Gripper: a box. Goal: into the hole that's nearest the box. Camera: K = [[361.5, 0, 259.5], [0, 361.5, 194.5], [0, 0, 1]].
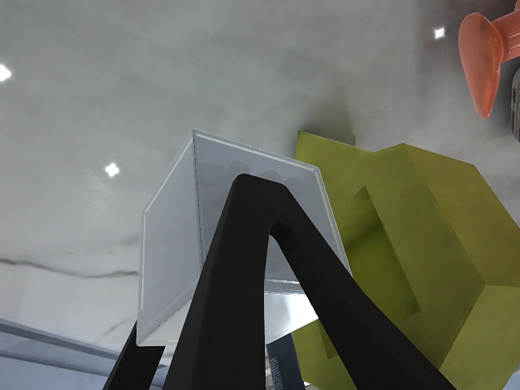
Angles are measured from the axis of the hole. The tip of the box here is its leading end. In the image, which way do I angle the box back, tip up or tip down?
Tip up

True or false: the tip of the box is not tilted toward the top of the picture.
True

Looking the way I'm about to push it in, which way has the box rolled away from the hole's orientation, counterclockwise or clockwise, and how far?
Clockwise, 4°.

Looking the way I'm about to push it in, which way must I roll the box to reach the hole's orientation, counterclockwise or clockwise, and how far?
Counterclockwise, 4°.

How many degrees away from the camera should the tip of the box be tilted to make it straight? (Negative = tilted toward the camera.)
-5°

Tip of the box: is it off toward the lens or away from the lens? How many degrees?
Away from the lens, 5°

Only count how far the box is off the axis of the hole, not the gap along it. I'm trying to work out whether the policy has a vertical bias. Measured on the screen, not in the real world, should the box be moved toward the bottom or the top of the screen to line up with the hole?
Bottom
